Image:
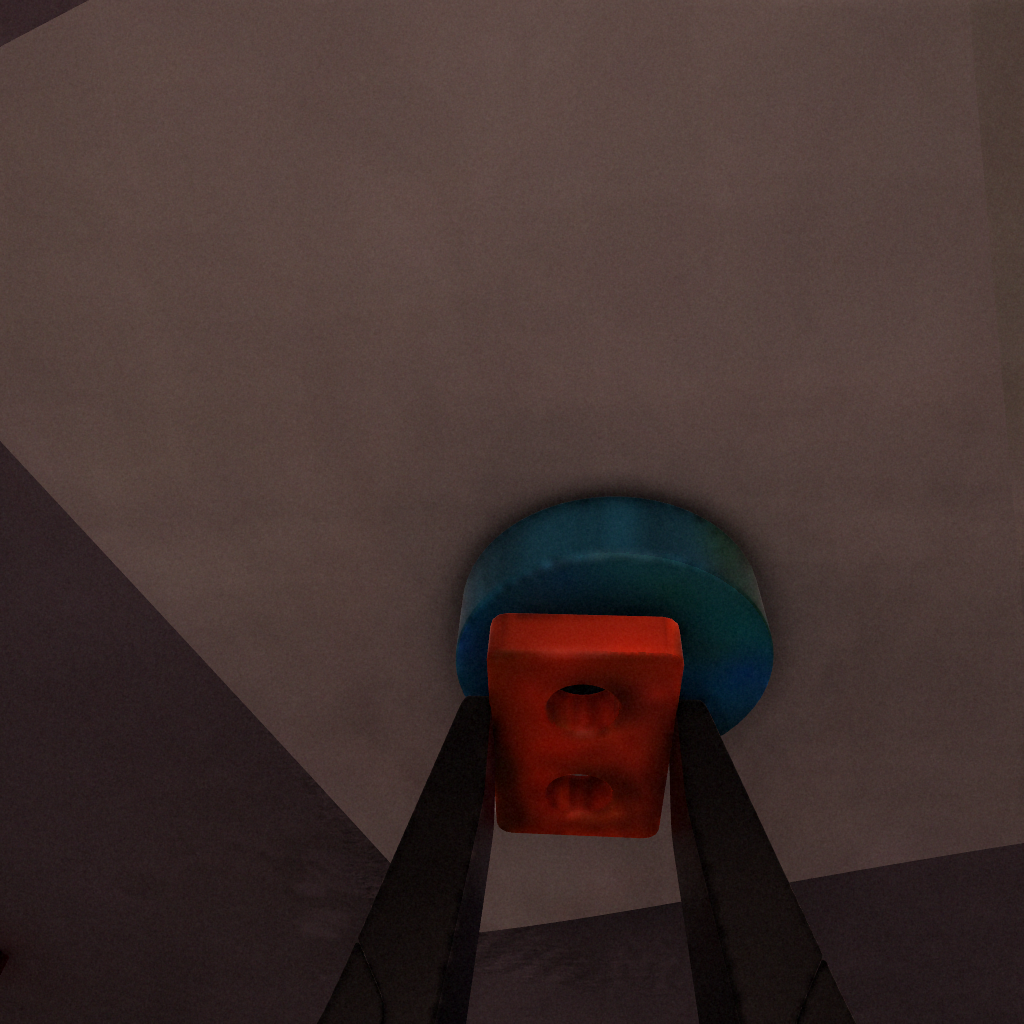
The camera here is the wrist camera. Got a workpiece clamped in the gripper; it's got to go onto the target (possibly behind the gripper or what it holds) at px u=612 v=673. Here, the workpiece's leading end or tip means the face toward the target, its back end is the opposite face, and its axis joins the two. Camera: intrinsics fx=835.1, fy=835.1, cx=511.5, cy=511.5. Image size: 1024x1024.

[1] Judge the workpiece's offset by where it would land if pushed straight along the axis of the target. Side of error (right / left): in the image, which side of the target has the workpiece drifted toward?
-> Left
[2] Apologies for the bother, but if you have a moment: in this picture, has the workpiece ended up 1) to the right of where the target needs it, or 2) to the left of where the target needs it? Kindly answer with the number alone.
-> 2
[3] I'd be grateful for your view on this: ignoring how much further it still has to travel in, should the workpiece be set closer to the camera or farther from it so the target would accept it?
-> farther
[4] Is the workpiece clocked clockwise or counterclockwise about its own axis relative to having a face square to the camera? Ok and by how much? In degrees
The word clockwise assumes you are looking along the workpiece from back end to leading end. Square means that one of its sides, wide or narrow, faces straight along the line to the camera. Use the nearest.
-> clockwise, 2 degrees
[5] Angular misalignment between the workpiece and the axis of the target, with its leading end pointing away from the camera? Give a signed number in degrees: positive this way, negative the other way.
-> 0
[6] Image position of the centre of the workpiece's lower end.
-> (580, 715)
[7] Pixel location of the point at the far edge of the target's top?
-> (615, 768)
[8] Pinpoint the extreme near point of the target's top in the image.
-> (609, 552)
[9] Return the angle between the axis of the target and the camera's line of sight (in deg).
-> 49 degrees
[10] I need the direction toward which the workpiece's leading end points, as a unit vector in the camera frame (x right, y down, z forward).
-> [0.06, -0.62, 0.79]
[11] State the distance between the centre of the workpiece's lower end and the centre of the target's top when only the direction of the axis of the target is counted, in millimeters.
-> 11 mm
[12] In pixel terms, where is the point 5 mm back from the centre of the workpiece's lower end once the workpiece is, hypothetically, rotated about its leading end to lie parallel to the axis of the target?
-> (581, 742)
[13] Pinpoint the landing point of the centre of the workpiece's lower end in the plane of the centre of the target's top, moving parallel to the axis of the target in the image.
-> (579, 661)
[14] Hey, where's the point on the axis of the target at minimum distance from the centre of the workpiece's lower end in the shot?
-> (616, 727)
